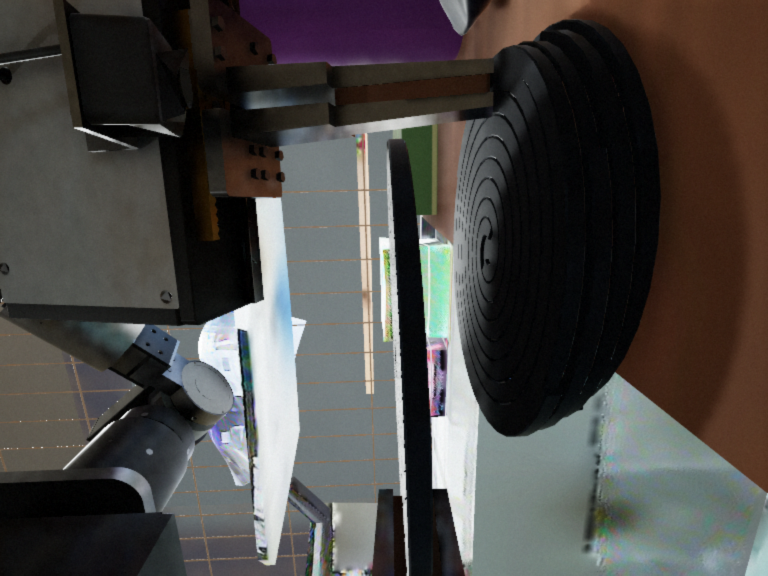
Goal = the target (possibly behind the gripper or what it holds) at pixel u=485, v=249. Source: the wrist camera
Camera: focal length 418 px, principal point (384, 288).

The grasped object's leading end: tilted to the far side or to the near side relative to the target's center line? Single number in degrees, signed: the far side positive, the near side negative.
-1.9

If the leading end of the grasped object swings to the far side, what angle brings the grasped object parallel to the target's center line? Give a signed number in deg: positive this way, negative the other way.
1.9
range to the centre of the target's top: 14.5 cm

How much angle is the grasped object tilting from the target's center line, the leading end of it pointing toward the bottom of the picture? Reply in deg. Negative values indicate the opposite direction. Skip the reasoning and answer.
-0.6
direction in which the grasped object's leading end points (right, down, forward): [1.00, -0.04, -0.01]
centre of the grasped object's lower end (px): (409, 357)
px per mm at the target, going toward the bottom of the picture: 3.0
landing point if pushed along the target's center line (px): (506, 354)
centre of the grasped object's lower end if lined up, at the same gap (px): (401, 252)
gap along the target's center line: 28.2 mm

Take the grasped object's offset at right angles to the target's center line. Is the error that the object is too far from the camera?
No

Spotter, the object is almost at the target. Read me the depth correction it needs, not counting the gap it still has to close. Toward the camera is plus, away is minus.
-18.5 mm
